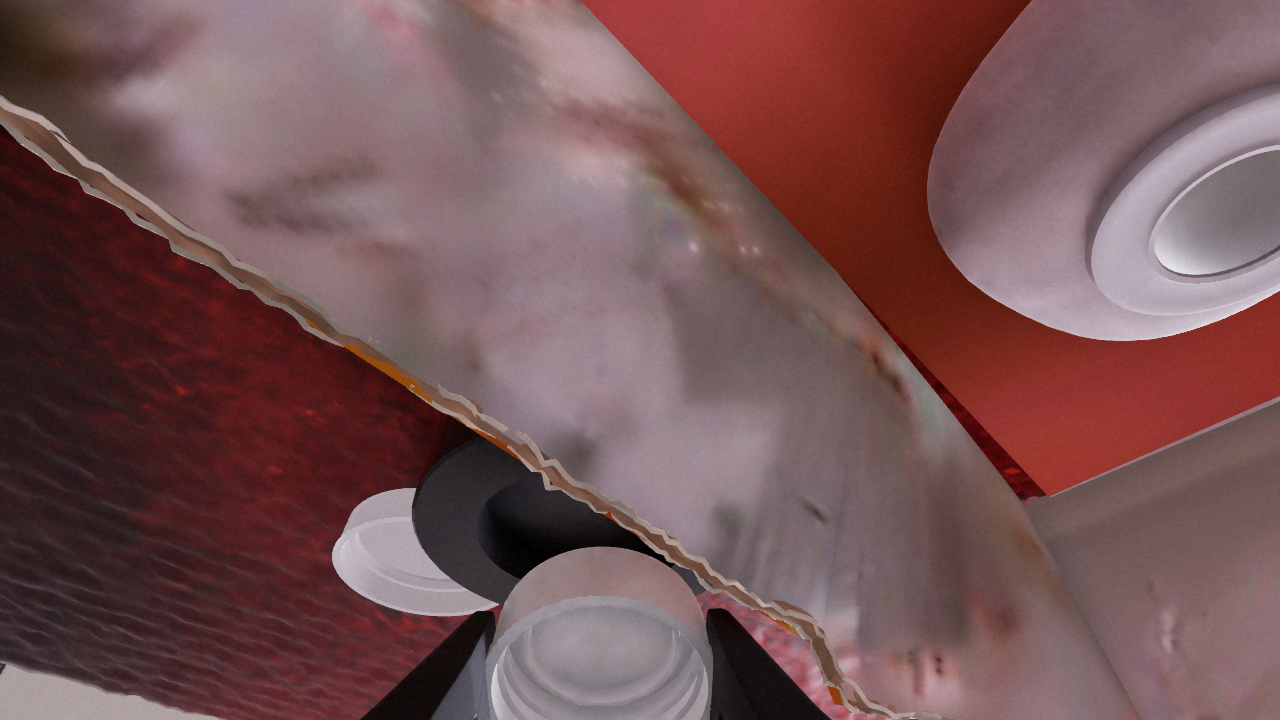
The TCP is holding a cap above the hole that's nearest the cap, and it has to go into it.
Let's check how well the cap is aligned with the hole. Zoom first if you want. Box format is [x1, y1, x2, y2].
[420, 270, 870, 720]
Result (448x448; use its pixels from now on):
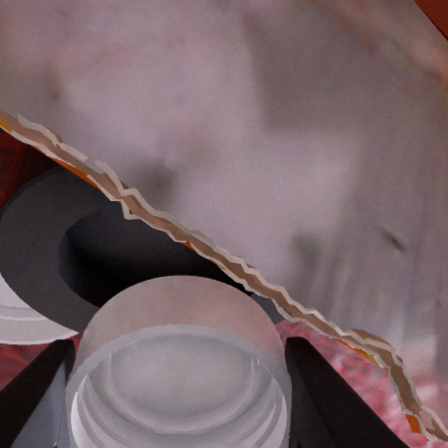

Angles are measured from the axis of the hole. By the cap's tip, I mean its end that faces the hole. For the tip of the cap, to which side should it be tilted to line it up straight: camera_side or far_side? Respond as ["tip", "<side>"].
["tip", "camera_side"]

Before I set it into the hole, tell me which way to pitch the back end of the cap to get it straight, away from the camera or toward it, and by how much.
Away from the camera by 22°

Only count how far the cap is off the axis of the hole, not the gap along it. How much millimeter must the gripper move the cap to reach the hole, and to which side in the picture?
4.4 mm to the left

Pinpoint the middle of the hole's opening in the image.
(161, 266)

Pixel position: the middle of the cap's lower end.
(181, 355)

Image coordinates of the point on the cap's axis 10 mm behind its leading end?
(180, 402)

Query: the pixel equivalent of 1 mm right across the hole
5.4

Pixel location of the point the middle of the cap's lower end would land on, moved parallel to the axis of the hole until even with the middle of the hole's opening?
(185, 268)

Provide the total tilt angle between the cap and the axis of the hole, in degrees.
22
